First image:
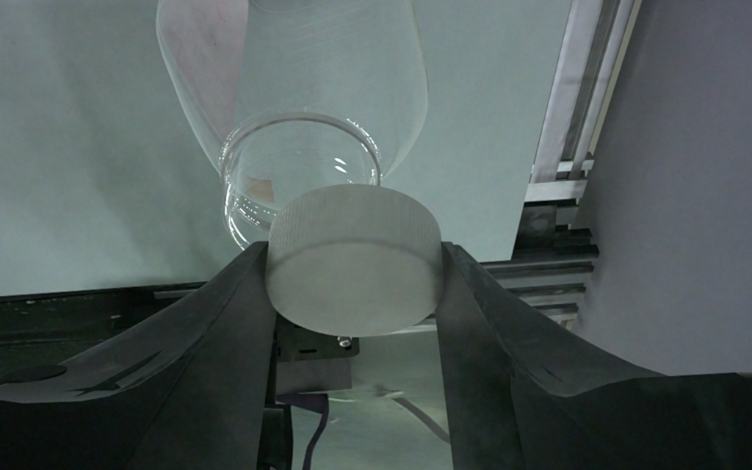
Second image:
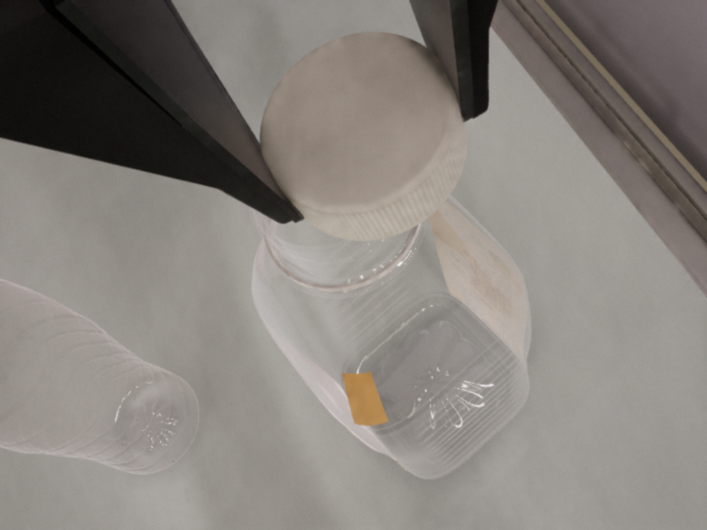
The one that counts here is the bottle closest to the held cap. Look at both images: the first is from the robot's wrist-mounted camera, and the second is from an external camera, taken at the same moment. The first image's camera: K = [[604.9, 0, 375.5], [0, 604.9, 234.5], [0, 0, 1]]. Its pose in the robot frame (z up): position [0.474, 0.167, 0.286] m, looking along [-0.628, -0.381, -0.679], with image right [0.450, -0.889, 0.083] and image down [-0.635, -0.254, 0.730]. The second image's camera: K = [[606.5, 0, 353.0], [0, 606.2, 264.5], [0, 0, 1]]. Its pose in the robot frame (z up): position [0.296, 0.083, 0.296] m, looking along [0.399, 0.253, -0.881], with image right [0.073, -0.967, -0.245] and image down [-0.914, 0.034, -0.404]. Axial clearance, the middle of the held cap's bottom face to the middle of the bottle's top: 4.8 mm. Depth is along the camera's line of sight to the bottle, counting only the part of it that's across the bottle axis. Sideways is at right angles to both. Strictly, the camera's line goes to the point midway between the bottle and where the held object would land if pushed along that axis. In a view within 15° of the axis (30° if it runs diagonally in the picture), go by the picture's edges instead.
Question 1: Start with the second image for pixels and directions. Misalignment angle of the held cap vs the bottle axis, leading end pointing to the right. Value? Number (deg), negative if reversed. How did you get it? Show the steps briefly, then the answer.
Leading end at (372, 152)
10 mm back along its center line: (360, 130)
If it were straight, that would be at (362, 126)
The difference has a component of 3.6 px to the left
At about 4.71 px/mm, that's 3.6 / 4.71 = 0.8 mm
Its back end leans asin(0.8 / 10) = 5° that way, so its leading end points to the right
Answer: 5
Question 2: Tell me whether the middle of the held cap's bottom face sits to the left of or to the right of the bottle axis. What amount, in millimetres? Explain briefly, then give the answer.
Leading end at (372, 152), bottle at (322, 181)
Gap along the axis ≈ 4.8 mm
Pushed straight on, it lands at (376, 164)
Its miss has a component of 56.1 px to the right
Scale that way ≈ 4.24 px/mm
Offset = 56.1 / 4.24 = 13.2 mm
Answer: 13.2 mm right
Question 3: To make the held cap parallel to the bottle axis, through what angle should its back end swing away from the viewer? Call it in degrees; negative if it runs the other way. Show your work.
If it were straight, the held cap would be seen about 37° from end-on
It's seen about 32° from end-on
Its back end leans 37 - 32 = 5° toward the viewer, so its leading end points away from the viewer
Answer: 5
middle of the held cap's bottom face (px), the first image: (355, 241)
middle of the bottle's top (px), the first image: (302, 223)
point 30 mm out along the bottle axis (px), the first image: (302, 322)
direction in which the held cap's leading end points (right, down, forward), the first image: [0.00, -0.78, 0.62]
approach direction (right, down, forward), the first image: [-0.08, -0.73, 0.68]
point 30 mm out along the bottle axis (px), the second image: (277, 100)
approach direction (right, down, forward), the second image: [0.24, 0.40, 0.88]
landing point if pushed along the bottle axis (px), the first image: (354, 228)
